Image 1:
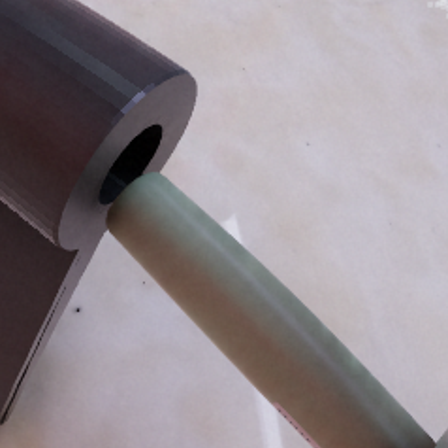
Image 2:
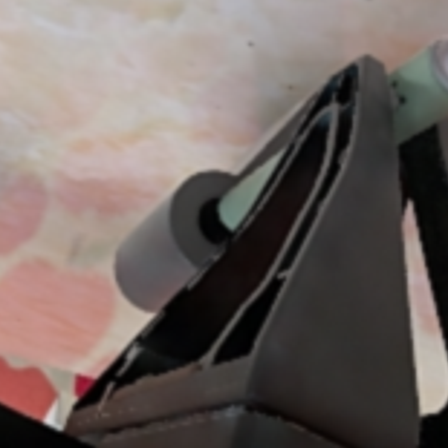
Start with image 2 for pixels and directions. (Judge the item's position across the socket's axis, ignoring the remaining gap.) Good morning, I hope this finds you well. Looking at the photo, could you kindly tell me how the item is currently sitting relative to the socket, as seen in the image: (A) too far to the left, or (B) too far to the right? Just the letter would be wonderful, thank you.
B

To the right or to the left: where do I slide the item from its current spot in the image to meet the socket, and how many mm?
To the left, 2.8 mm

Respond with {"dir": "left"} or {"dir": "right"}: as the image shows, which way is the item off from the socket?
{"dir": "right"}

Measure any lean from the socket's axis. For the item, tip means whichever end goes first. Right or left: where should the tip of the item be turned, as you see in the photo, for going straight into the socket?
right

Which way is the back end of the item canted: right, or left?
It's canted right.

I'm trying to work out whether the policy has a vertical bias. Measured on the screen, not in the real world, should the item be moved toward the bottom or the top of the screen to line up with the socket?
Bottom

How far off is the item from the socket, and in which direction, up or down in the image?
1.9 mm up

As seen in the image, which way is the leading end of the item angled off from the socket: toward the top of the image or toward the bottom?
bottom

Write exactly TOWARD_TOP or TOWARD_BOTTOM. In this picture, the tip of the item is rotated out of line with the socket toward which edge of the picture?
TOWARD_BOTTOM
